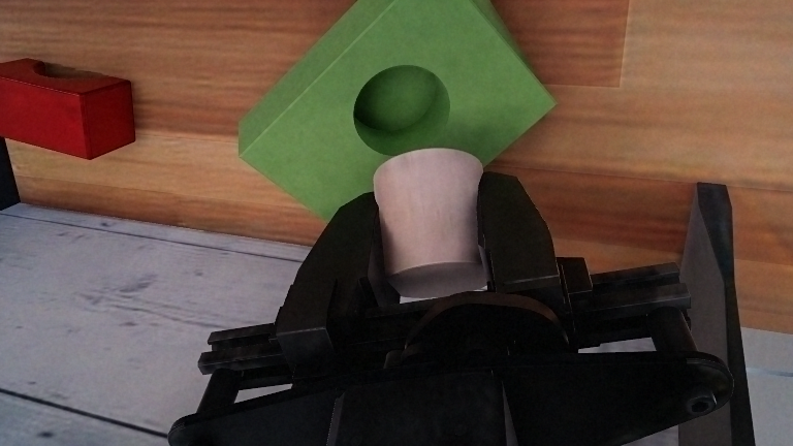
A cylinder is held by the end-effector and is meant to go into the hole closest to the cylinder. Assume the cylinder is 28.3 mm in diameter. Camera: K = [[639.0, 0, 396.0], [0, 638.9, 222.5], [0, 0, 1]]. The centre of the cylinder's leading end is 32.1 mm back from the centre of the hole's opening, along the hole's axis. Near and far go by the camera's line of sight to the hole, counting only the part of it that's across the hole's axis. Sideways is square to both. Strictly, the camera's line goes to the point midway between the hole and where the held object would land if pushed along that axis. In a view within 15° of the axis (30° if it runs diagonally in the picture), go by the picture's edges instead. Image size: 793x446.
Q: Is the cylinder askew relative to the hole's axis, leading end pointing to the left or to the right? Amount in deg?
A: Right, 17°
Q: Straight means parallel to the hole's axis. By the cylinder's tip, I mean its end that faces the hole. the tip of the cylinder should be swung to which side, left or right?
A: left
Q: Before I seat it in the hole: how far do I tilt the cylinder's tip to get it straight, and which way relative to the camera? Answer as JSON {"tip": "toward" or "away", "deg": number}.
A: {"tip": "away", "deg": 29}
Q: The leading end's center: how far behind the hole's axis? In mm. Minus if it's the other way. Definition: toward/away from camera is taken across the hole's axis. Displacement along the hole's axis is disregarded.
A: 2.4
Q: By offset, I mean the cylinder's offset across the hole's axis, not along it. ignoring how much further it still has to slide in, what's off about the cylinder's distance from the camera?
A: it's too far
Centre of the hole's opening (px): (402, 112)
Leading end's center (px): (427, 173)
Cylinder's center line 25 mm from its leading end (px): (437, 265)
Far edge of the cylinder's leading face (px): (445, 193)
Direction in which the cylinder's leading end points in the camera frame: [-0.08, -0.92, 0.38]
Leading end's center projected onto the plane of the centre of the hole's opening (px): (402, 120)
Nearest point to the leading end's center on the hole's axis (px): (427, 165)
